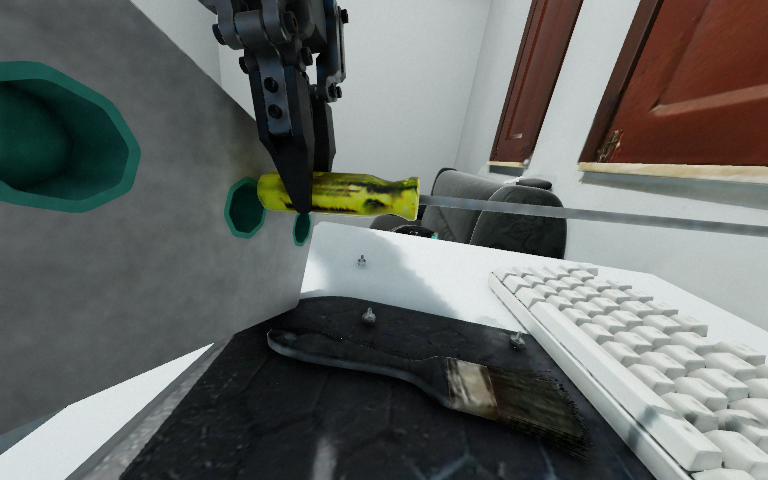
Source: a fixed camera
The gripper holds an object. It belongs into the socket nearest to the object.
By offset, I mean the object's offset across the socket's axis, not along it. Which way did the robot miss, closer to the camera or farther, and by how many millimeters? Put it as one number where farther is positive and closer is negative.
+8.3 mm
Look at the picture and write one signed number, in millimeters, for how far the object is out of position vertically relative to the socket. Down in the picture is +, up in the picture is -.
-11.2 mm
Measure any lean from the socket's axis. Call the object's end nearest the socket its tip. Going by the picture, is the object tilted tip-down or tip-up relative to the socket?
tip-down
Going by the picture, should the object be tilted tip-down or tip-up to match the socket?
tip-up
